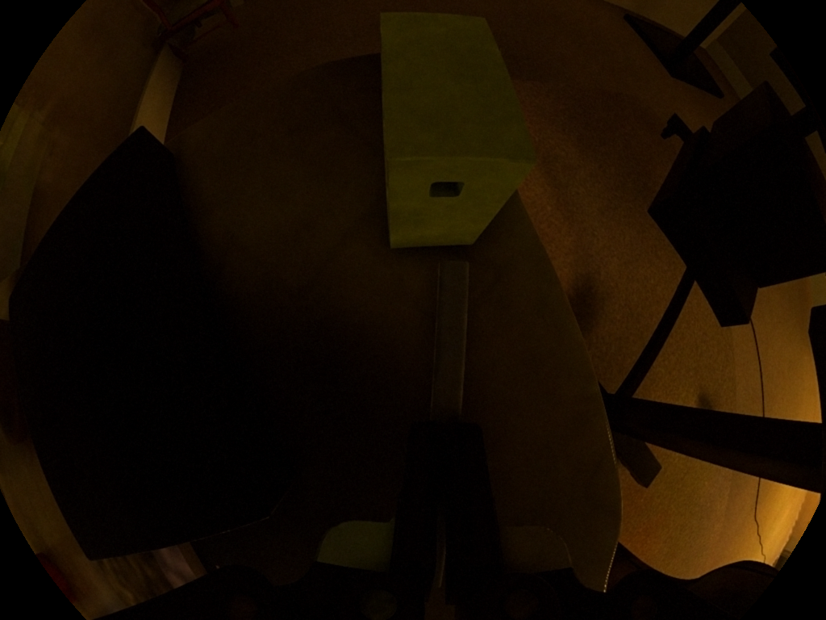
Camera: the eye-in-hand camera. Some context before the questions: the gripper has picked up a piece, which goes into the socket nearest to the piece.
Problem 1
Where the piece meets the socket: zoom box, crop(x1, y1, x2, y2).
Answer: crop(280, 100, 580, 400)
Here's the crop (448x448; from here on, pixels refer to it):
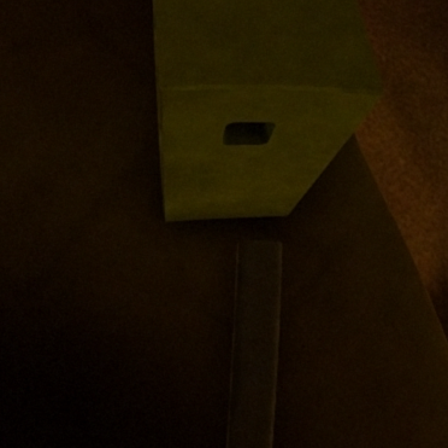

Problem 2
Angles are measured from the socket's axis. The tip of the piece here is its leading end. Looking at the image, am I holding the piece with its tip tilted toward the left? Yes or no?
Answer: No

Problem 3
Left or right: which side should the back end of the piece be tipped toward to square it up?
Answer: Right

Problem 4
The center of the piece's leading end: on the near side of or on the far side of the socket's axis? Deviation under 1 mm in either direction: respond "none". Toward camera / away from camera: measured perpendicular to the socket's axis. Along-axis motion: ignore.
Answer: far side

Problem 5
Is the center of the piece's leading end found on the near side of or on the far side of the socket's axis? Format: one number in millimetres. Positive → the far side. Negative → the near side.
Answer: 9.0

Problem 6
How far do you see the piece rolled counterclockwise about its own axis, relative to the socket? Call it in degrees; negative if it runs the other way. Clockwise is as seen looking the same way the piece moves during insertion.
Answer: 5

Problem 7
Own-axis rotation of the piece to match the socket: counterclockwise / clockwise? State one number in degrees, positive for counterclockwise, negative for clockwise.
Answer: -5

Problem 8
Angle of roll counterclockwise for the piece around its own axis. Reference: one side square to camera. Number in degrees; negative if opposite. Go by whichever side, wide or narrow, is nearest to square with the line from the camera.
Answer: -6

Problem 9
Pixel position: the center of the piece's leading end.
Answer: [258, 245]

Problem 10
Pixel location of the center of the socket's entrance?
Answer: [248, 134]

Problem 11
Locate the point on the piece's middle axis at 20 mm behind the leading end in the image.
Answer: [253, 368]

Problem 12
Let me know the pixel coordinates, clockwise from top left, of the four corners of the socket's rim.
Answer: [226, 122], [277, 122], [267, 144], [220, 145]

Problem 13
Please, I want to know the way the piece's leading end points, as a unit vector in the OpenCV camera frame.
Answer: [0.06, -1.00, 0.08]

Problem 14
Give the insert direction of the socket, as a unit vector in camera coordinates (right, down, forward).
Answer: [-0.08, -0.99, 0.10]

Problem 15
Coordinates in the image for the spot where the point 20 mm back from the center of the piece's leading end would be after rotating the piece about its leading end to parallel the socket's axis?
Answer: [270, 367]

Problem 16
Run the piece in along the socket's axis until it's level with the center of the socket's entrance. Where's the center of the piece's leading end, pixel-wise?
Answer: [248, 157]

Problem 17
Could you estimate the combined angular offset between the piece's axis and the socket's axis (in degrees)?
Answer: 8
